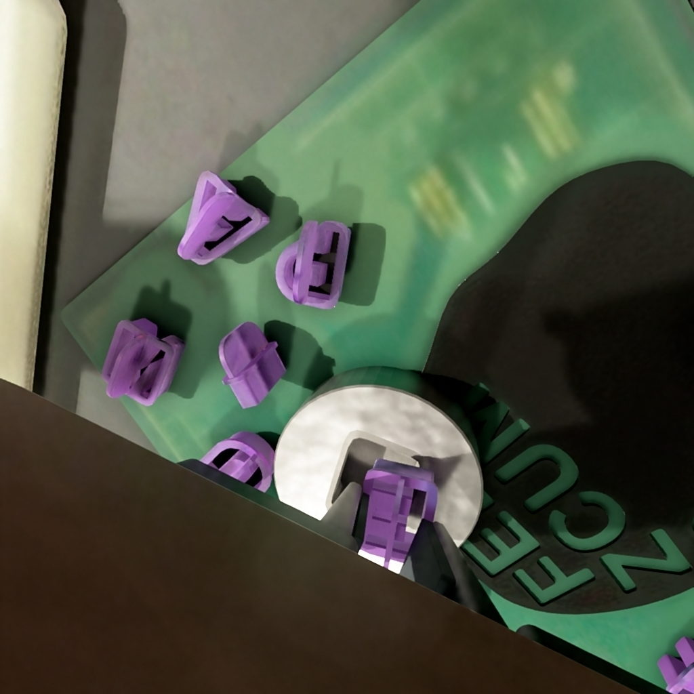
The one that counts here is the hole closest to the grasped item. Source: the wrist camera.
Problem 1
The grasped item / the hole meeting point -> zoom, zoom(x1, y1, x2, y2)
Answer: zoom(310, 350, 560, 600)
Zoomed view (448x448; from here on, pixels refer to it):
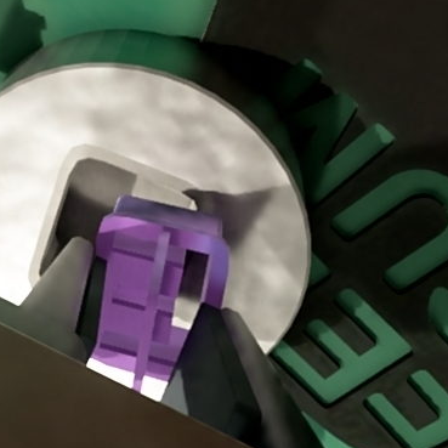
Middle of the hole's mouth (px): [113, 243]
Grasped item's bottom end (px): [159, 266]
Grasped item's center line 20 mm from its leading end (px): [146, 333]
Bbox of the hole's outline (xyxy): [30, 150, 204, 331]
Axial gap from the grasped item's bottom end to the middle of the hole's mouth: 3.5 mm
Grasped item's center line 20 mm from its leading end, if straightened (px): [146, 342]
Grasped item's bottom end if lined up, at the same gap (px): [110, 253]
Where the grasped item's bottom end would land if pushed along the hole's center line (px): [161, 255]
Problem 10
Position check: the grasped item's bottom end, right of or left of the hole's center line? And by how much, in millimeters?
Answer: Right, 8.9 mm
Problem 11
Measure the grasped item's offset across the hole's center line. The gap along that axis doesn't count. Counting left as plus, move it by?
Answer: 8.9 mm
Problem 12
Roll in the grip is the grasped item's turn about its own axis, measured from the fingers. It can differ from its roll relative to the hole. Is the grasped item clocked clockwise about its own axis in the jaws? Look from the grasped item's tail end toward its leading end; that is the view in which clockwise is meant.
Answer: No
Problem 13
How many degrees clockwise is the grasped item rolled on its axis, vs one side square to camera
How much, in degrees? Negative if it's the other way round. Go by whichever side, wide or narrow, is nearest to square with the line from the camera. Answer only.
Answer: -1
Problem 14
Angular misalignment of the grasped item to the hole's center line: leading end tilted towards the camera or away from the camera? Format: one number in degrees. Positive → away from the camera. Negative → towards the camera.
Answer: +4
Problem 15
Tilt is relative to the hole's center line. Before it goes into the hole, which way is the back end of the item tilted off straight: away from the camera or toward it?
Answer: The back end is tilted 4° toward the camera.
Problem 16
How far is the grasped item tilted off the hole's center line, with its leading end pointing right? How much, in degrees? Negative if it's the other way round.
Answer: +1
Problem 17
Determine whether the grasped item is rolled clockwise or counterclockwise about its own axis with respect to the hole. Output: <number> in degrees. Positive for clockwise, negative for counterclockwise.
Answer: -11
